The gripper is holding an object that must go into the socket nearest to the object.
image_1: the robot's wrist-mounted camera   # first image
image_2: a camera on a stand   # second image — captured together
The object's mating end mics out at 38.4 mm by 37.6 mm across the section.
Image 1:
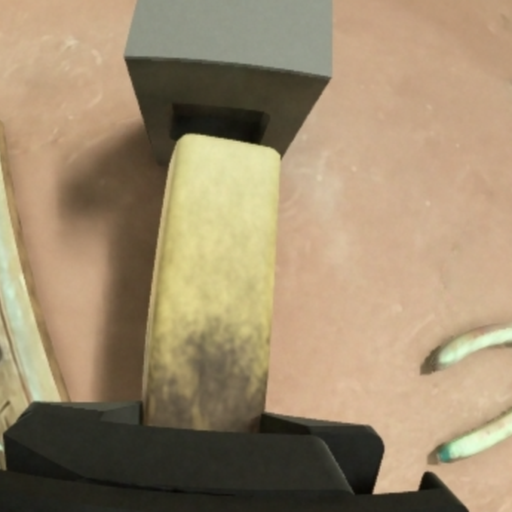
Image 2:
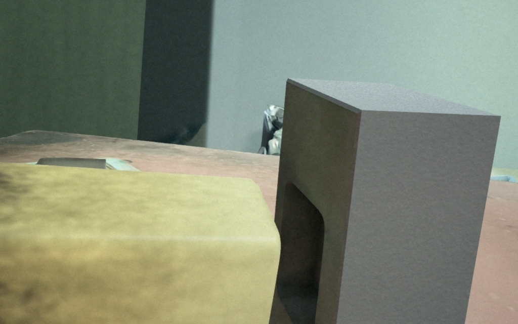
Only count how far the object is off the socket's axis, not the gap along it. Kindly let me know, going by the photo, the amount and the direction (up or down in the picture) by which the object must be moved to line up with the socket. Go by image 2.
Up, 0.8 mm
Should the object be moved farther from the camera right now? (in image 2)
Yes
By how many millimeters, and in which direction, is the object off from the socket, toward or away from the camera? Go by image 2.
3.4 mm toward the camera
